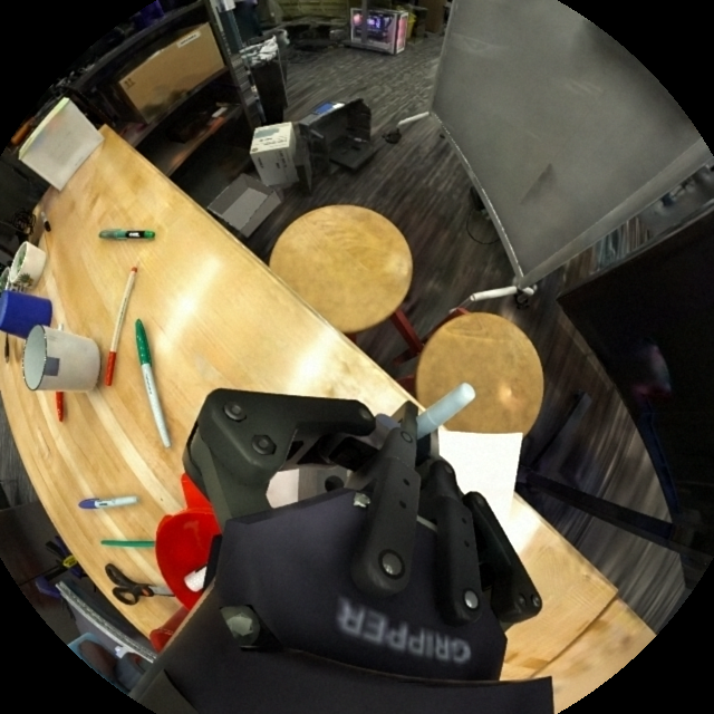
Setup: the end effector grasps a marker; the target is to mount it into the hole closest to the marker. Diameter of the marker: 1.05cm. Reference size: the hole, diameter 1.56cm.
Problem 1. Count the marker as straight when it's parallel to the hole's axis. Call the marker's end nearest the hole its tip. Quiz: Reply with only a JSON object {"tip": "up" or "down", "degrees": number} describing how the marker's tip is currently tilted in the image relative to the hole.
{"tip": "down", "degrees": 2}
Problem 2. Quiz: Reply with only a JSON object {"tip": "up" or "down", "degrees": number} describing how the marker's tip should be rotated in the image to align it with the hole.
{"tip": "up", "degrees": 2}
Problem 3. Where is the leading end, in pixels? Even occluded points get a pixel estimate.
[347, 476]
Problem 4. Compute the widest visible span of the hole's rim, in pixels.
22
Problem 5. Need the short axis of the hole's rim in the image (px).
19
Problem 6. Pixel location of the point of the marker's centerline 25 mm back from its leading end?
[367, 463]
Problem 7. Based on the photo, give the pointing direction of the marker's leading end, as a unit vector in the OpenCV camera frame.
[-0.48, 0.61, 0.63]
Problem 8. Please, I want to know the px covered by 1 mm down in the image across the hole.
1.4
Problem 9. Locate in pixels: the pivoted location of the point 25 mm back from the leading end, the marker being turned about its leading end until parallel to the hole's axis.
[367, 465]
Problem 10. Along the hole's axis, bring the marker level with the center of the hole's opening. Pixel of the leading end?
[335, 482]
